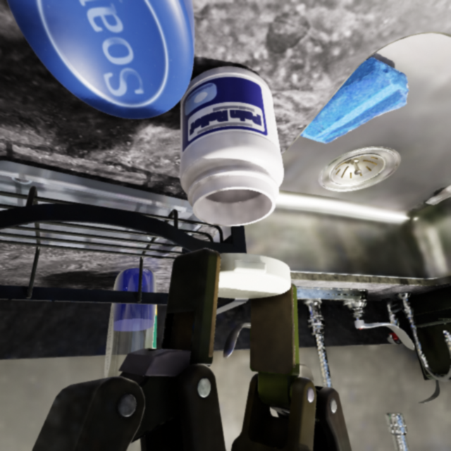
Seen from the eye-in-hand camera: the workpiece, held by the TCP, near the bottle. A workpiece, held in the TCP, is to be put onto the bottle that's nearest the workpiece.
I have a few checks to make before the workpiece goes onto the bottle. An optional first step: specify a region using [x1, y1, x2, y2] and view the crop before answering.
[190, 170, 340, 320]
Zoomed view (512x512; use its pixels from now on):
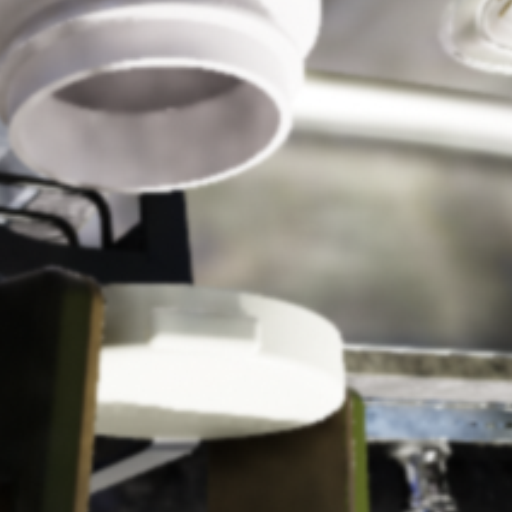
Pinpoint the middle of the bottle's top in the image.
(150, 133)
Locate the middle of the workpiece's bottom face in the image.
(161, 341)
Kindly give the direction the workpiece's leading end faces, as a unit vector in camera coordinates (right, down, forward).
[0.03, -0.91, 0.41]
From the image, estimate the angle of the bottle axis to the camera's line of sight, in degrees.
62.5°
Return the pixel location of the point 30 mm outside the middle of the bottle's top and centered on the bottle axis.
(167, 355)
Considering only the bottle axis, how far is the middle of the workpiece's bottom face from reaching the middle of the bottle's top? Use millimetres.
27.5 mm
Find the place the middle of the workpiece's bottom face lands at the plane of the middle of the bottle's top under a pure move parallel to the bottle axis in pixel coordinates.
(146, 143)
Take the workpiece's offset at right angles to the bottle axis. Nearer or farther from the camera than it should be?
farther
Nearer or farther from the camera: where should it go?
nearer
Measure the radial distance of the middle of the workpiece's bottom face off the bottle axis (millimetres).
2.7 mm
